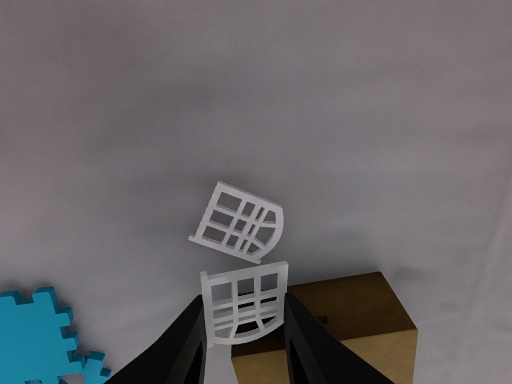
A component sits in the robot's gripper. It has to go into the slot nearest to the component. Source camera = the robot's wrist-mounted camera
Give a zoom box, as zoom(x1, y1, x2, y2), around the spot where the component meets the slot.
zoom(90, 74, 400, 384)
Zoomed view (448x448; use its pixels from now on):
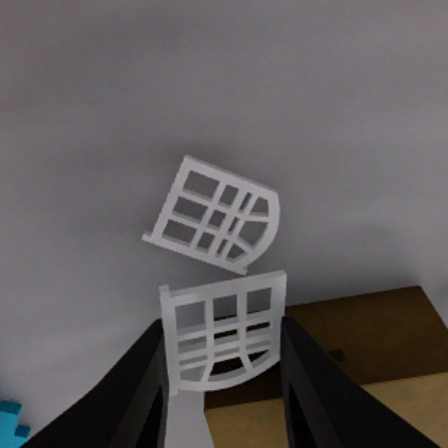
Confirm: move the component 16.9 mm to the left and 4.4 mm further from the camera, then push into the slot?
Not yet. That move goes the wrong way. Swing the component's tail end 10 deg to the left, pivoting on its leading end. Roll it 14 deg clockwise, as seen from its tail end. Move the component 16.9 mm to the right and 4.4 mm further from the camera. Then guide it straight in.
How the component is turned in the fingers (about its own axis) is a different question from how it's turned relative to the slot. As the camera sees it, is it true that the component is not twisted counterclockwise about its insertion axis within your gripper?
No
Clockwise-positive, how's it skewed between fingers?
-15°
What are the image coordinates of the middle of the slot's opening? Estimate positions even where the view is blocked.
(287, 363)
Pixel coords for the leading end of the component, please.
(226, 384)
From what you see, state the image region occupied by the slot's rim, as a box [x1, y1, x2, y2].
[230, 348, 346, 378]
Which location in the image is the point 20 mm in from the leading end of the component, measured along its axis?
(225, 325)
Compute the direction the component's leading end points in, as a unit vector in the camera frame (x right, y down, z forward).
[0.00, 0.91, 0.42]
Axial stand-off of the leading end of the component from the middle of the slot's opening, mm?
2.9 mm
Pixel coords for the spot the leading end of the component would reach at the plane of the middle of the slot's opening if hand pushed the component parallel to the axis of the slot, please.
(228, 391)
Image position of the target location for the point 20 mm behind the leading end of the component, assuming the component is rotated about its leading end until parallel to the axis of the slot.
(211, 327)
